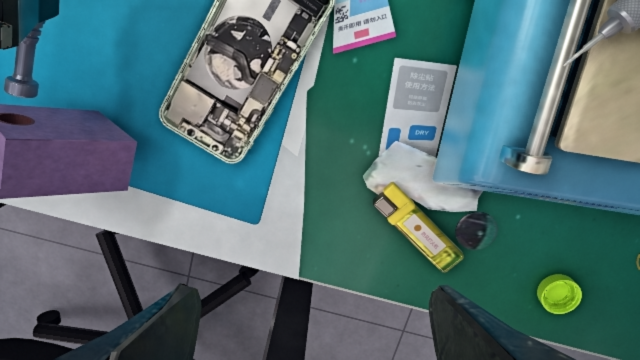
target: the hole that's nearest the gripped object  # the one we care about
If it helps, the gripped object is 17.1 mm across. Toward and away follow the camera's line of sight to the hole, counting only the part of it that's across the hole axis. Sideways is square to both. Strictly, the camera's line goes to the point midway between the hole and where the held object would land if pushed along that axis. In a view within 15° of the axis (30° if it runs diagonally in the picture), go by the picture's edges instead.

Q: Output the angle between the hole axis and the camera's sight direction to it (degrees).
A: 71°
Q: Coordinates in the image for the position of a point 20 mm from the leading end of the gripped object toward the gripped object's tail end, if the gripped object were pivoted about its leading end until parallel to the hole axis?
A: (24, 61)
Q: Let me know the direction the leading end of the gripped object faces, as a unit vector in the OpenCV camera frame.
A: [-0.31, 0.90, 0.31]
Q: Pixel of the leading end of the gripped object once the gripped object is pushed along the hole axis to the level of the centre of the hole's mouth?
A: (17, 121)
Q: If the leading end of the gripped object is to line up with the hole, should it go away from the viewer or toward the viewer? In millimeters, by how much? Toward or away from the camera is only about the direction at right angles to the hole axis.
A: away, 3.5 mm
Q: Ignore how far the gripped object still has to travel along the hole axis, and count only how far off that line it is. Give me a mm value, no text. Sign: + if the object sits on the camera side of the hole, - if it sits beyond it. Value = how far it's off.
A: 3.5
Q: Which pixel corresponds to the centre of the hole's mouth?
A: (14, 119)
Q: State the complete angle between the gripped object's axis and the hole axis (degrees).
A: 0°
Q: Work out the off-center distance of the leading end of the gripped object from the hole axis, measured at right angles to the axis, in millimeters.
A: 3.9 mm
